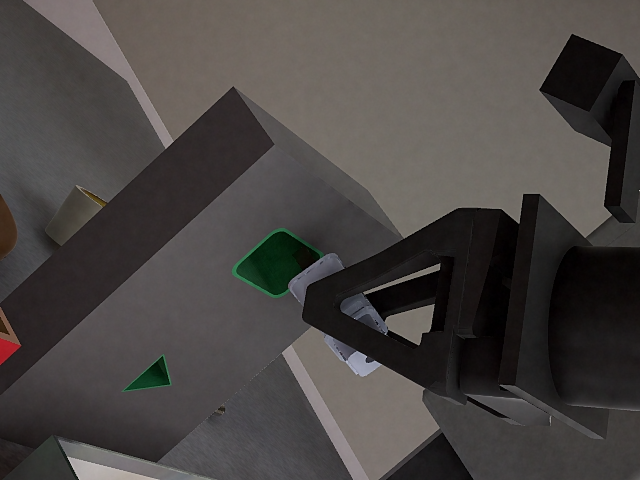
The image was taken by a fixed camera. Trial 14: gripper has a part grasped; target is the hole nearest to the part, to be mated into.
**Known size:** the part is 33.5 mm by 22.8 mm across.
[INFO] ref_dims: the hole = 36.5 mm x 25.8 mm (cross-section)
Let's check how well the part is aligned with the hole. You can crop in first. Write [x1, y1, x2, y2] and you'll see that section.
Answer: [200, 130, 410, 340]
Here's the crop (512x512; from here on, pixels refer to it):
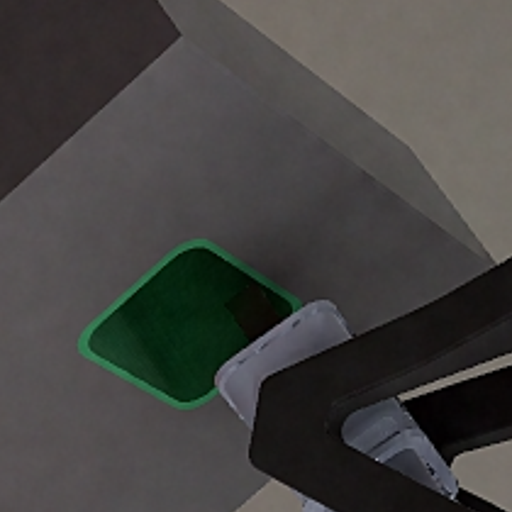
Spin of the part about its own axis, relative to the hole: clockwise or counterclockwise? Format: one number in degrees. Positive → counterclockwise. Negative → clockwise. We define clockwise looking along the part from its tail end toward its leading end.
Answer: -11.5
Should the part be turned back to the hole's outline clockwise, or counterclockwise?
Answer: counterclockwise
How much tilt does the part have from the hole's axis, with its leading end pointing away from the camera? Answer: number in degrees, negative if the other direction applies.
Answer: -1.0
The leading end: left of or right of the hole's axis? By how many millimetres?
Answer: 9.8 mm right
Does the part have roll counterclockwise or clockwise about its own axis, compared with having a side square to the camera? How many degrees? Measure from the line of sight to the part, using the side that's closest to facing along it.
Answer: 1.7° counterclockwise
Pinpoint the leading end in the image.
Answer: [253, 310]
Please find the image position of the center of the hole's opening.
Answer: [192, 326]
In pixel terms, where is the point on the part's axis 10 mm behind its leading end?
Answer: [282, 352]
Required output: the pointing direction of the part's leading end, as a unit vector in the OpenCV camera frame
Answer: [-0.49, -0.69, 0.54]
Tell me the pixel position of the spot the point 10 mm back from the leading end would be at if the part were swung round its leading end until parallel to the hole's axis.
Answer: [281, 352]
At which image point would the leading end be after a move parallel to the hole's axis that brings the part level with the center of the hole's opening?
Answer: [240, 292]
